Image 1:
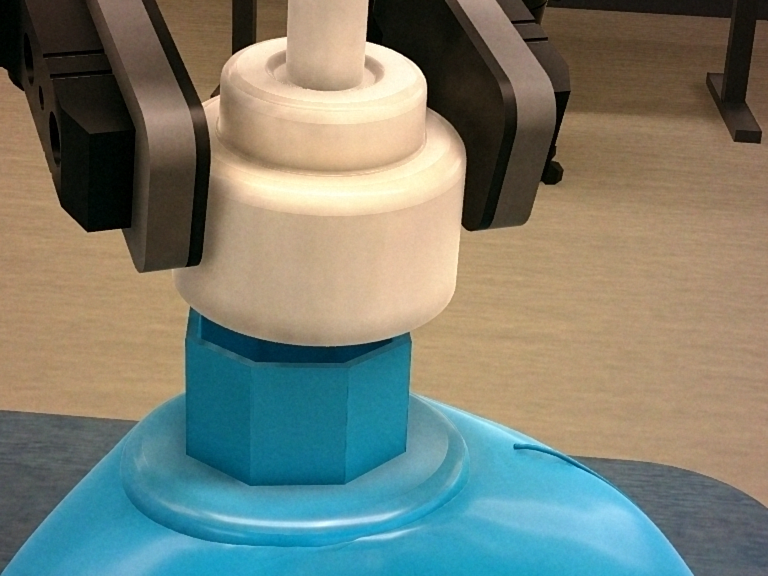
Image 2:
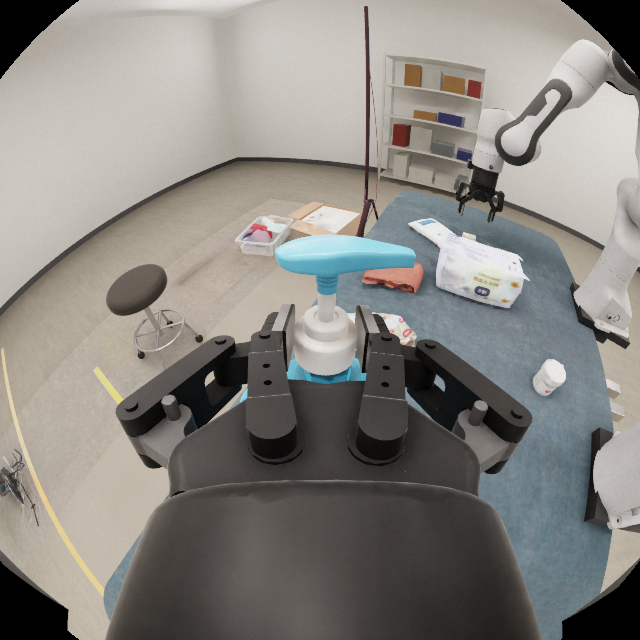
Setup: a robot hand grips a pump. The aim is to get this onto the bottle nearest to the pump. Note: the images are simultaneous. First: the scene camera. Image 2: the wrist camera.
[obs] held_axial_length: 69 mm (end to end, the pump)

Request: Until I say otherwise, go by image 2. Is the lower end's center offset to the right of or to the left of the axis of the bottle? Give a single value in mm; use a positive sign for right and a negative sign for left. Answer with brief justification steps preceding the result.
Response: Lower end at [324, 352], bottle at [327, 360]
Gap along the axis ≈ 6.9 mm
Pushed straight on, it lands at [325, 359]
Its miss has a component of 2.9 px left
Scale that way ≈ 1.65 px/mm
Offset = 2.9 / 1.65 = 1.8 mm
So: -1.8
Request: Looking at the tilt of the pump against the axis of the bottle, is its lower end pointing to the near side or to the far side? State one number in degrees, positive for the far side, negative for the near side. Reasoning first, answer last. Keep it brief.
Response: Lower end at [324, 352]
50 mm back along its center line: [327, 277]
If it were straight, that would be at [324, 285]
The difference has a component of 8.9 px to the far side
At about 1.3 px/mm, that's 8.9 / 1.3 = 6.8 mm
Its back end leans asin(6.8 / 50) = 8° that way, so its lower end points to the near side
So: -8
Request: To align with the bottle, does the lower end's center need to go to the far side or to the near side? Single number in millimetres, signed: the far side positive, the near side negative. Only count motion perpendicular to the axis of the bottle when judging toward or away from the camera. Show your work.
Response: Image 2: lower end at [324, 352], bottle at [327, 360]
Image 1: lower end at [314, 270], bottle at [298, 320]
Let g be the gap along the axis, d the offset away from image 2's camera, and s the offset to the right in image 2
s ≈ -1.8 mm
In image 2 it looks 4.5 mm out along the axis: 0.59 g + 0.81 d + 0.01 s = 4.5
In image 1 it looks 6.3 mm out along the axis: 0.92 g - 0.37 d - 0.13 s = 6.3
Solving: g = 6.8 mm, d = 0.6 mm
So: -0.6
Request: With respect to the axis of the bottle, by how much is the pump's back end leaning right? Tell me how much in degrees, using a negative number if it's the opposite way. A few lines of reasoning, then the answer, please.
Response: Lower end at [324, 352]
50 mm back along its center line: [327, 277]
If it were straight, that would be at [324, 285]
The difference has a component of 3.1 px right
At about 2.13 px/mm, that's 3.1 / 2.13 = 1.5 mm
Its back end leans asin(1.5 / 50) = 2° that way, so its lower end points left
So: +2
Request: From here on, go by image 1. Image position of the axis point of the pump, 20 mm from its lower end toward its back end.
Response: [322, 124]
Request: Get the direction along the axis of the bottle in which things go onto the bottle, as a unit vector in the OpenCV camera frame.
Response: [-0.04, 0.93, 0.37]
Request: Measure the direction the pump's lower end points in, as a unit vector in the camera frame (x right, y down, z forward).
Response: [-0.07, 0.86, 0.50]
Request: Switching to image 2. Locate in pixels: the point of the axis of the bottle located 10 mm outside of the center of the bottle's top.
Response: [328, 350]
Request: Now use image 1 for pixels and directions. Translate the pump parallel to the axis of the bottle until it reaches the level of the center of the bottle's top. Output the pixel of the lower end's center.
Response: [313, 321]
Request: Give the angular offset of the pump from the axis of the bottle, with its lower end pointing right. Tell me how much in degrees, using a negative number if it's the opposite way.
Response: -1
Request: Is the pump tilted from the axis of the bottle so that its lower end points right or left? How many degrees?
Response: 1 degree left
